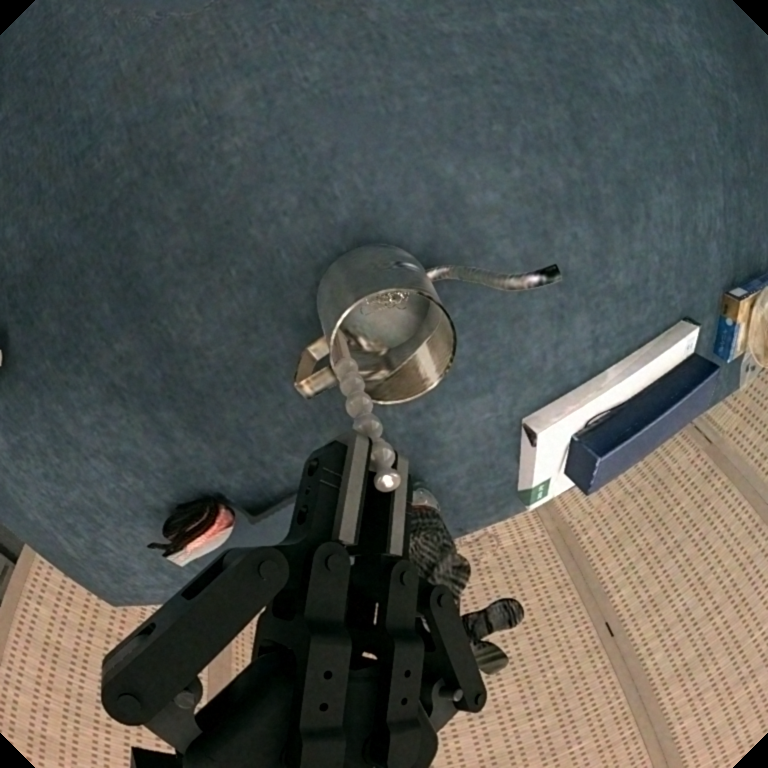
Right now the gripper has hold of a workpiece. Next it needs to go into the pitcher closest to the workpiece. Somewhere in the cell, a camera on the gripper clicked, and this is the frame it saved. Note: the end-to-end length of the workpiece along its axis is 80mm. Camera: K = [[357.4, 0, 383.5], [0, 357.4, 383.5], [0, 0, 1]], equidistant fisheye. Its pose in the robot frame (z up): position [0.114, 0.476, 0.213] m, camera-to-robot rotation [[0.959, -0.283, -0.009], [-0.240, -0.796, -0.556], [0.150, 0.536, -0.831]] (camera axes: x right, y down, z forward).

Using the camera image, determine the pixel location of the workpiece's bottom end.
(346, 366)
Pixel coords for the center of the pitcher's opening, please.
(394, 350)
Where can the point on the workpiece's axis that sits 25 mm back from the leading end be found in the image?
(355, 393)
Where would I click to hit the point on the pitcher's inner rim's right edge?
(453, 336)
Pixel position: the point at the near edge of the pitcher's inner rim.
(382, 292)
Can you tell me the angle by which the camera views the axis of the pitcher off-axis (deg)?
29
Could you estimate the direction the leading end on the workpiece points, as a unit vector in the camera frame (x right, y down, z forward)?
[-0.25, -0.49, 0.83]
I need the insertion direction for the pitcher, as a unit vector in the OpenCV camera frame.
[-0.15, -0.54, 0.83]
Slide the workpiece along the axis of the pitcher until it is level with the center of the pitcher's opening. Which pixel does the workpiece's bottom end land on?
(345, 365)
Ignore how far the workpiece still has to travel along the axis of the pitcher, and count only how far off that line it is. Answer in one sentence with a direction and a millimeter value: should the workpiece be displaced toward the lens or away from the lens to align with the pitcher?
It should be displaced 1.6 mm toward the lens.
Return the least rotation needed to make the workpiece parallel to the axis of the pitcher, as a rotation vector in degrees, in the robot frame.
[1, -6, 0]
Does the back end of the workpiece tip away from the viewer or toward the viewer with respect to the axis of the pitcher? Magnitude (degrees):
1 deg toward
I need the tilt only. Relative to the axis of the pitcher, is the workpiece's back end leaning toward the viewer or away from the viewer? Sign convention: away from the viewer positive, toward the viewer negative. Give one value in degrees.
-1
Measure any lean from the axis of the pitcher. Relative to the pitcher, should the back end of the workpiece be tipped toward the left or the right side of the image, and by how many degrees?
Toward the left side, 6 degrees
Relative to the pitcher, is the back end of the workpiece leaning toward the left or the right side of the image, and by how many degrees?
Toward the right side, 6 degrees
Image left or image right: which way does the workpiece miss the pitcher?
Image left
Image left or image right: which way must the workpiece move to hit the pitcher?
Image right
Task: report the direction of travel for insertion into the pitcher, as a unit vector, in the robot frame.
[0.00, 0.00, -1.00]
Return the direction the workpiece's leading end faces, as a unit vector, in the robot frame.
[-0.11, -0.01, -0.99]
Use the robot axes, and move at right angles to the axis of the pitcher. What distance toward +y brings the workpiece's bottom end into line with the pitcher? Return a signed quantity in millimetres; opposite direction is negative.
0.3
